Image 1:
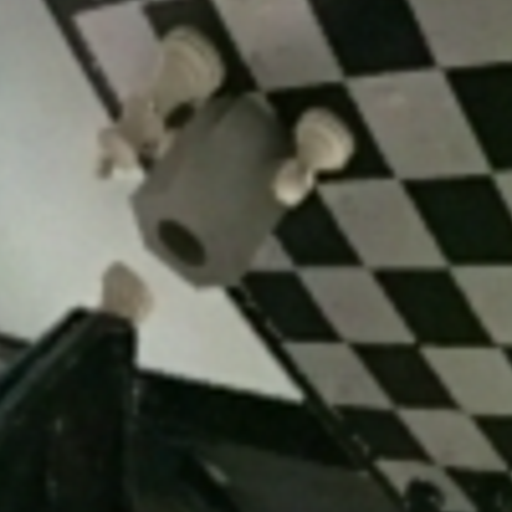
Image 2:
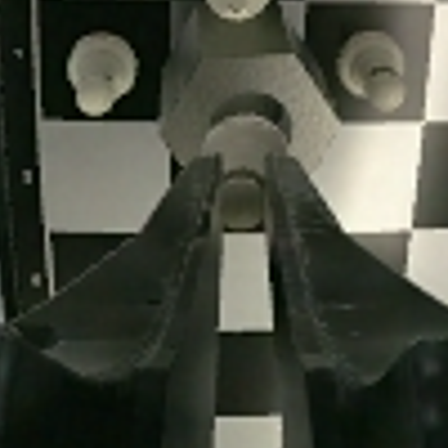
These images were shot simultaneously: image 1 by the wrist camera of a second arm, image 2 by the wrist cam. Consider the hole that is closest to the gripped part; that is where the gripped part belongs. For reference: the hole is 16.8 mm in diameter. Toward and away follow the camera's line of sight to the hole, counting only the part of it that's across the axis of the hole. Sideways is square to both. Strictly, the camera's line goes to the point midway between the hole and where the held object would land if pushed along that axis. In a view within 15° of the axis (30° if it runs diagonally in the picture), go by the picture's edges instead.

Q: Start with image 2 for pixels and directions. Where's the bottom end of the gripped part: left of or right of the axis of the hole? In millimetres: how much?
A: 1.5 mm left

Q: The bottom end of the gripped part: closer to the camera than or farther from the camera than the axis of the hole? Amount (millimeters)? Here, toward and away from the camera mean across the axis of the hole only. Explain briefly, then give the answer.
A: Image 2: leading end at (246, 155), hole at (250, 130)
Image 1: leading end at (133, 286), hole at (181, 243)
Let g be the gap along the axis, d the offset away from image 2's camera, and s the offset to the right in image 2
s ≈ -1.5 mm
In image 2 it looks 4.3 mm out along the axis: 0.42 g + 0.91 d + 0.01 s = 4.3
In image 1 it looks 16.2 mm out along the axis: 0.89 g + 0.15 d - 0.44 s = 16.2
Solving: g = 18.1 mm, d = -3.6 mm
Answer: 3.6 mm closer

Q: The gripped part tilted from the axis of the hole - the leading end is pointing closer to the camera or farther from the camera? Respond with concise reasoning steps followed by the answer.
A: If it were straight, the gripped part would be seen about 26° from end-on
It's seen about 22° from end-on
Its rear end leans 26 - 22 = 4° closer to the camera, so its leading end points farther from the camera
Answer: farther

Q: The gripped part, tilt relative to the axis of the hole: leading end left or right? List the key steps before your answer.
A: Leading end at (246, 155)
20 mm back along its center line: (240, 203)
If it were straight, that would be at (255, 210)
The difference has a component of 13.3 px left
At about 6.32 px/mm, that's 13.3 / 6.32 = 2.1 mm
Its rear end leans asin(2.1 / 20) = 6° that way, so its leading end points right
Answer: right
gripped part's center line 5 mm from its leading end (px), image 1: (121, 300)
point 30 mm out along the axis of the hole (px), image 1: (121, 332)
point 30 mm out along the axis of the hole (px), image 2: (263, 203)
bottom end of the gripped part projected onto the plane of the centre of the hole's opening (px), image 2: (240, 115)
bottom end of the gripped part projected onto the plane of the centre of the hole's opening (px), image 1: (169, 233)
